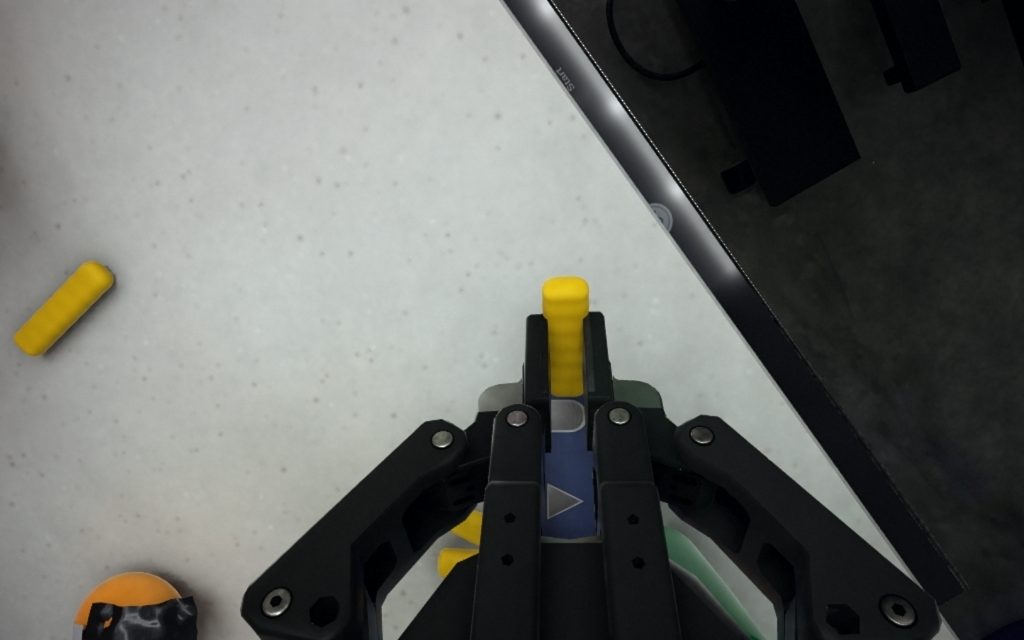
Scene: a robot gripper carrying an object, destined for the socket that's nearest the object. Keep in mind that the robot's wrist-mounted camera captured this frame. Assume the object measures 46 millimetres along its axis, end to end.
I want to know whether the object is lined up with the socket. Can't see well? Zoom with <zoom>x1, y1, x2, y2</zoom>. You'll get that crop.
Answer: <zoom>460, 260, 690, 490</zoom>
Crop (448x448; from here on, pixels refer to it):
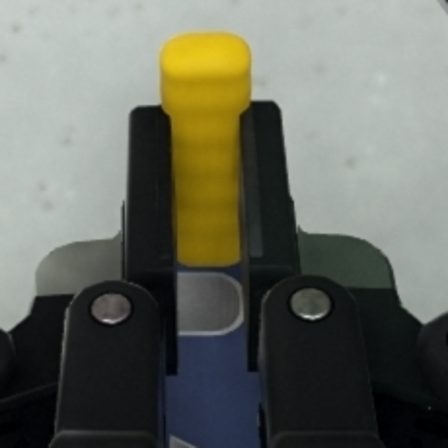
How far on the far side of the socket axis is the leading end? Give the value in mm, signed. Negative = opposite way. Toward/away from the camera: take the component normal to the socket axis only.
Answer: 2.2
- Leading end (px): [208, 254]
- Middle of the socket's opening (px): [191, 302]
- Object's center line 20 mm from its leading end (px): [207, 169]
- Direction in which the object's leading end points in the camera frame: [0.07, 0.76, 0.65]
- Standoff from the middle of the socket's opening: 10.1 mm
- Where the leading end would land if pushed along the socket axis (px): [207, 293]
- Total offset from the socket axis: 3.7 mm
